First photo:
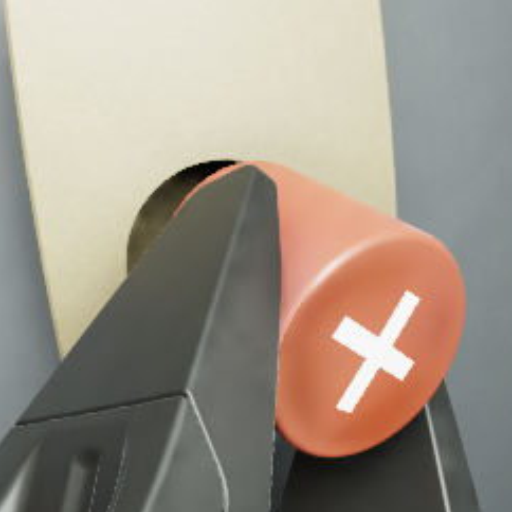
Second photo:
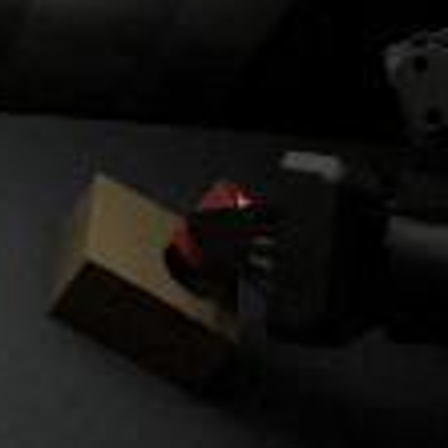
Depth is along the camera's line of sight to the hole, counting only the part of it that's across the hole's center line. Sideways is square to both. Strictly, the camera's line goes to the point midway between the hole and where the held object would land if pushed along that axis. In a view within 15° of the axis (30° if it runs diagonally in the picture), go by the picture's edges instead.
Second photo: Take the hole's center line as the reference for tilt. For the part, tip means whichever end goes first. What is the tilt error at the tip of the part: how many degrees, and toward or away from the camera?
14.0° toward the camera
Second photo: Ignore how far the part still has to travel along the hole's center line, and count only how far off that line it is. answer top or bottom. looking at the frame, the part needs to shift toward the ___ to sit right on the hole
bottom
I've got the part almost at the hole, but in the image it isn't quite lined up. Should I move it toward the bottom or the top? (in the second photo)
bottom
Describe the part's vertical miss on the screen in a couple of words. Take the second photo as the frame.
Too far up
